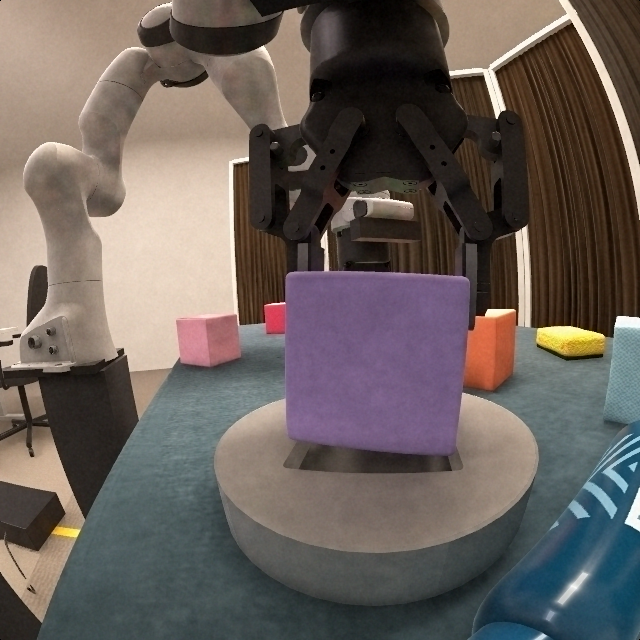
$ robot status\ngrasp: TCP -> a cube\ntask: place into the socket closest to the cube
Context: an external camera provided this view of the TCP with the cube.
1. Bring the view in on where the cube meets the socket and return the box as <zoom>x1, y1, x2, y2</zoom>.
<zoom>220, 230, 580, 590</zoom>
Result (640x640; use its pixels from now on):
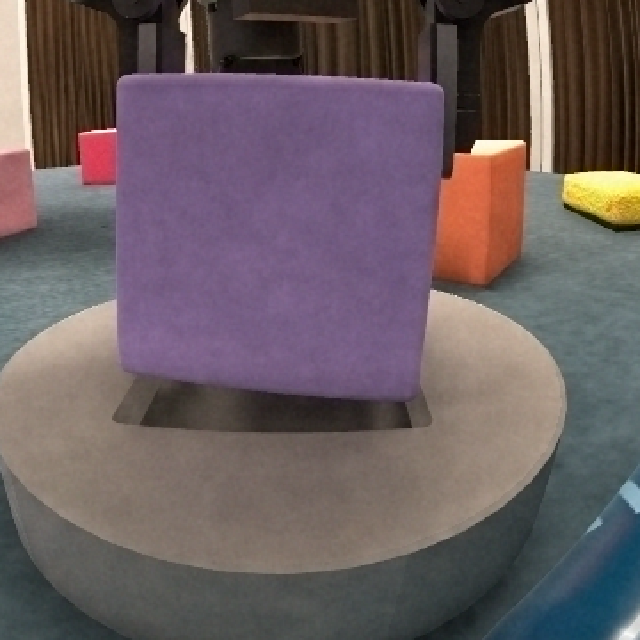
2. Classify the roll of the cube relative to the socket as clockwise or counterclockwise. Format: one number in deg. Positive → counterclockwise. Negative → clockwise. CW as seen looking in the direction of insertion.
-4
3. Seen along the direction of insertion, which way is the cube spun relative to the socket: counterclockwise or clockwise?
It's spun clockwise.
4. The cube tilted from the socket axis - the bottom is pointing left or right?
Left
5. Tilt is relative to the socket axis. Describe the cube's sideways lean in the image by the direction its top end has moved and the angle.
Right, 4°
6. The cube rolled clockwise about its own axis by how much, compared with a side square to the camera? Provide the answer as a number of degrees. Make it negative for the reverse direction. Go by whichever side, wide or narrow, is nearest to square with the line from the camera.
5
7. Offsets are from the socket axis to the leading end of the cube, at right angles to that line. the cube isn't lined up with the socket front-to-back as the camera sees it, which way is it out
back, away from the camera
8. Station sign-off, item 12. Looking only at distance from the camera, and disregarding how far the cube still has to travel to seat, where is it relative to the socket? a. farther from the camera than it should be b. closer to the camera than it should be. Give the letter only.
a
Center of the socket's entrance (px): (278, 358)
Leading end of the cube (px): (281, 335)
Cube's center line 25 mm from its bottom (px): (286, 250)
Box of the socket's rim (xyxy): [108, 307, 437, 427]
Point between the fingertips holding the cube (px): (295, 167)
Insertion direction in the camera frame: [0.06, 0.99, 0.10]
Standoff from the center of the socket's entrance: 3.9 mm
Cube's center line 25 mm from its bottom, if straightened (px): (280, 250)
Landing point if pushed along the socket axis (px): (281, 347)
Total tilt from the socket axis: 4°
